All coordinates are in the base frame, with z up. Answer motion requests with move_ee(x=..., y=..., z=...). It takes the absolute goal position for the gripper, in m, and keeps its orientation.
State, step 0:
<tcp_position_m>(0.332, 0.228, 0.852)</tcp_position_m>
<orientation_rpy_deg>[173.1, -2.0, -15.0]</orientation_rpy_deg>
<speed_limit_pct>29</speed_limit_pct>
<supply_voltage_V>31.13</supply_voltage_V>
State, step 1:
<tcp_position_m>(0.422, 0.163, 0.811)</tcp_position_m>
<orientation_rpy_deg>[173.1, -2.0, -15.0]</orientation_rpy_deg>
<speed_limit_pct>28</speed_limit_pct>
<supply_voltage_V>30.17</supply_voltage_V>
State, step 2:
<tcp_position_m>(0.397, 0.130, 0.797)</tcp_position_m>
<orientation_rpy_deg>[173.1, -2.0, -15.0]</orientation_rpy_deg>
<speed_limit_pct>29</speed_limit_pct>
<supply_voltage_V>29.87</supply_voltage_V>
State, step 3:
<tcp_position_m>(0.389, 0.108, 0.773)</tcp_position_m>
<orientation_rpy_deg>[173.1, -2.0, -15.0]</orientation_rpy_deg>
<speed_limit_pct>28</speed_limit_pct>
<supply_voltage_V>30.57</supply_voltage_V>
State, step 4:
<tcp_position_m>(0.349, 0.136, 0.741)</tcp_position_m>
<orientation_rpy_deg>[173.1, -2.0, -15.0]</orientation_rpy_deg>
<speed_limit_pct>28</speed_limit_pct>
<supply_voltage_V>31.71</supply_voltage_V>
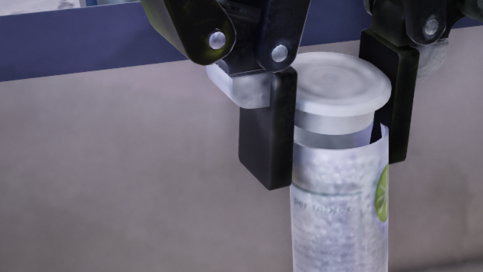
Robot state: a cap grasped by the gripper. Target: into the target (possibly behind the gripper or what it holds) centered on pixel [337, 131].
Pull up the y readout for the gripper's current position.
0.136

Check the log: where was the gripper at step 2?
(0.397, 0.130, 0.797)

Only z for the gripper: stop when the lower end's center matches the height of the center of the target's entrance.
move_ee(x=0.349, y=0.136, z=0.735)

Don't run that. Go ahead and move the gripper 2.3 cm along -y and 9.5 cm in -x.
move_ee(x=0.254, y=0.113, z=0.741)
